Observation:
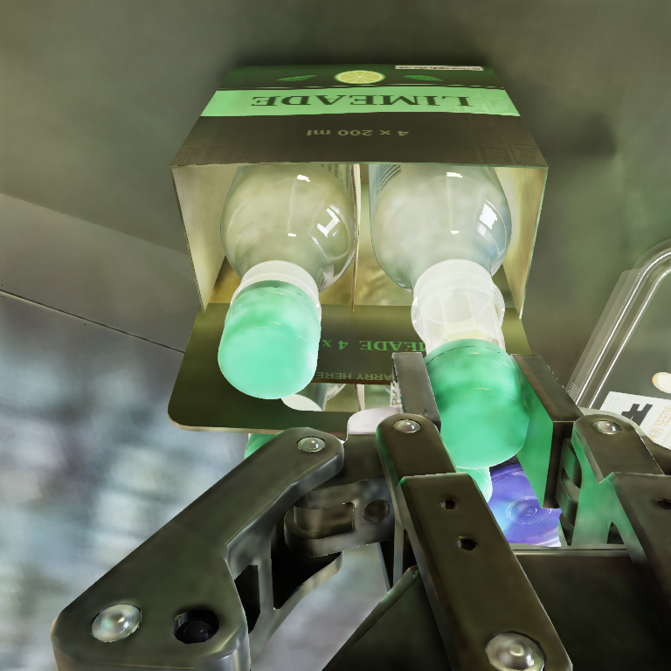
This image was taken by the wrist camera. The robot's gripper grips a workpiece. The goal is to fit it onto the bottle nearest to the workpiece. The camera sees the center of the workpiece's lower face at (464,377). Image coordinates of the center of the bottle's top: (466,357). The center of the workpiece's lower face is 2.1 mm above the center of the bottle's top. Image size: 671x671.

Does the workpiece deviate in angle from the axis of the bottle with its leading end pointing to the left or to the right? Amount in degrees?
left, 1°
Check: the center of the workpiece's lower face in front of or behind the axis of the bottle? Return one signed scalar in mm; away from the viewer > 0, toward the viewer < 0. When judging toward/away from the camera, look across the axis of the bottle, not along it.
+4.7
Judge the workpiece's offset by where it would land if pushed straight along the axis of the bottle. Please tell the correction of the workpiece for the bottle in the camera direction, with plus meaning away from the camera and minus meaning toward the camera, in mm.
-4.7 mm
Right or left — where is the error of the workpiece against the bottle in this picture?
Left
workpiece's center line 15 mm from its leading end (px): (473,417)
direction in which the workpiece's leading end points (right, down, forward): [0.02, -0.59, 0.81]
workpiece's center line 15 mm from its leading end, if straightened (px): (472,418)
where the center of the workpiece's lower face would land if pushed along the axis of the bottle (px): (463,371)
